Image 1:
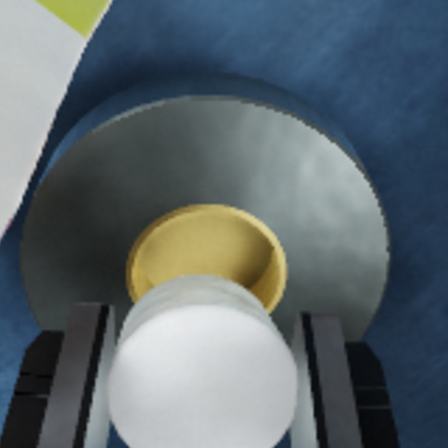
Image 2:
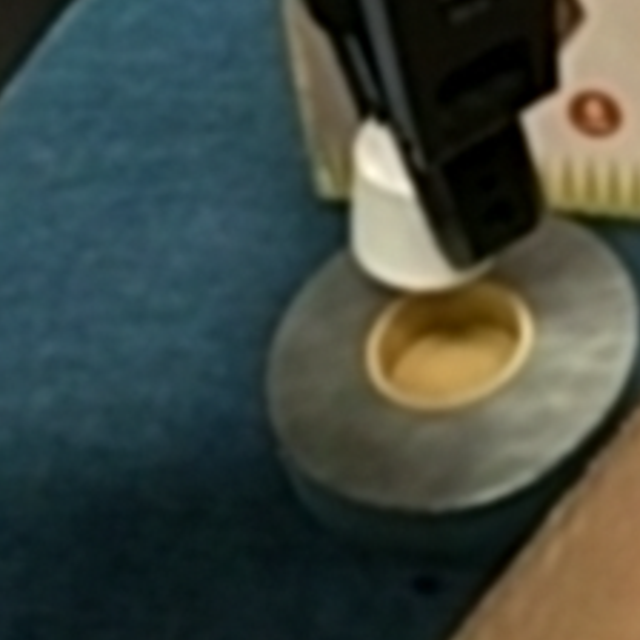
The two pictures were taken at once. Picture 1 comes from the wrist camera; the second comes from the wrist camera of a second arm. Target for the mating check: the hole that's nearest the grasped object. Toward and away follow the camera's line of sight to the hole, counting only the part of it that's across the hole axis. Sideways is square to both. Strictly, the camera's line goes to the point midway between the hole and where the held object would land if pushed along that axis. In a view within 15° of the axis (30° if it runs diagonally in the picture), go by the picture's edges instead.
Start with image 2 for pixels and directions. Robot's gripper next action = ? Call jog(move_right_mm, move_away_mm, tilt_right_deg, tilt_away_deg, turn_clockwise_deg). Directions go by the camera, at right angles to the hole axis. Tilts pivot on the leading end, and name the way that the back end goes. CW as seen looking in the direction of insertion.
jog(0.7, -2.4, -15, -3, 0)
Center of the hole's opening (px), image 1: [206, 276]
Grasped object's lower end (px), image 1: [197, 346]
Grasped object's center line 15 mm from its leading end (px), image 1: [201, 377]
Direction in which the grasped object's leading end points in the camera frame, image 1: [-0.02, -0.13, 0.99]
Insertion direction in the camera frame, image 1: [0.01, -0.37, 0.93]
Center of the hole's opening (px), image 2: [448, 339]
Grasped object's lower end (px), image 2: [425, 241]
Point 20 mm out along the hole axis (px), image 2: [434, 273]
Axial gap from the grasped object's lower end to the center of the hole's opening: 27.1 mm
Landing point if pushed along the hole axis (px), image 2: [443, 332]
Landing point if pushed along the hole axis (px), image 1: [195, 276]
